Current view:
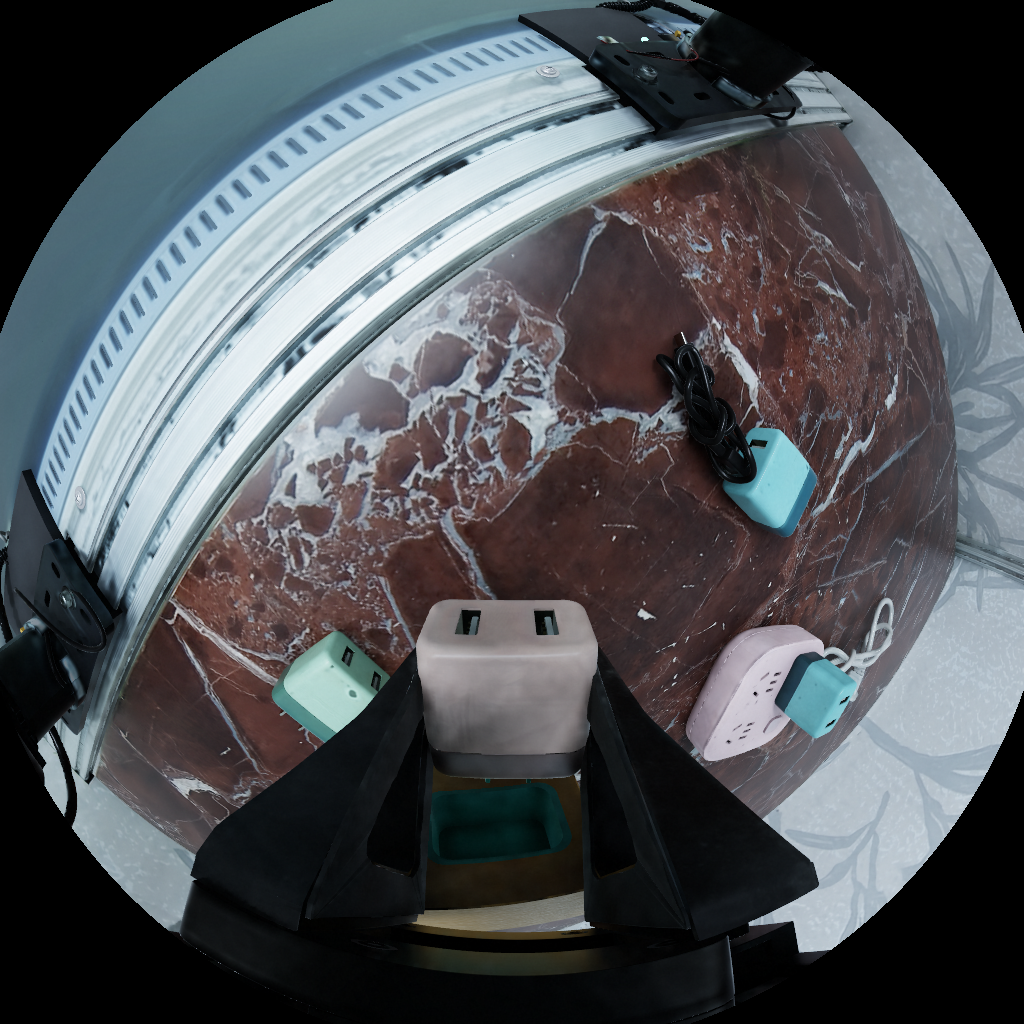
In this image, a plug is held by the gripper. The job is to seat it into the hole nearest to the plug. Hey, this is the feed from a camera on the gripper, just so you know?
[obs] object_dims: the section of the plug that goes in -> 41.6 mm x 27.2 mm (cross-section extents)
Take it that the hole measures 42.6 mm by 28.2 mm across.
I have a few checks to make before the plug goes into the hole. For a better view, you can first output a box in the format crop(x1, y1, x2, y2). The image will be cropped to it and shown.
crop(350, 600, 690, 940)
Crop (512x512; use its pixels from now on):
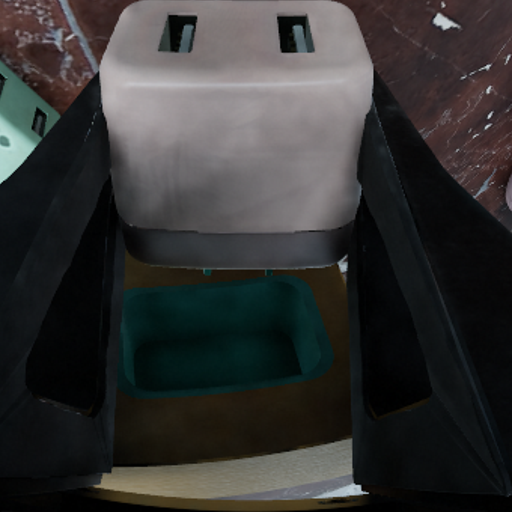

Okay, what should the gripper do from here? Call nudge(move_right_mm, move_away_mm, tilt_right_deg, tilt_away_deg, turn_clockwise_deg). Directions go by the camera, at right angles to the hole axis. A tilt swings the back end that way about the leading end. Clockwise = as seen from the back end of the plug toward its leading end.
nudge(-4.1, -7.4, 1, 0, -10)

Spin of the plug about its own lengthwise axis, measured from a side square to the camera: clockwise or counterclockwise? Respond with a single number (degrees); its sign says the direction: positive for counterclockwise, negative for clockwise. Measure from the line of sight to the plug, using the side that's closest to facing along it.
-1

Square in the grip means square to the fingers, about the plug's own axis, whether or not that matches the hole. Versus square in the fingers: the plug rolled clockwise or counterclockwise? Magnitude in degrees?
counterclockwise, 1 degree
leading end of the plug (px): (238, 267)
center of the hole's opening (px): (218, 334)
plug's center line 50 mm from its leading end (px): (237, 88)
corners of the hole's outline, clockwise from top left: (121, 293), (296, 277), (326, 369), (125, 392)
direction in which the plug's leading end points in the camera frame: [0.00, 0.97, 0.23]
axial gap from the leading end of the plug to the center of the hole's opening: 19 mm
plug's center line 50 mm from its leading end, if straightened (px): (244, 88)
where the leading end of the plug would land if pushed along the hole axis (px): (236, 310)
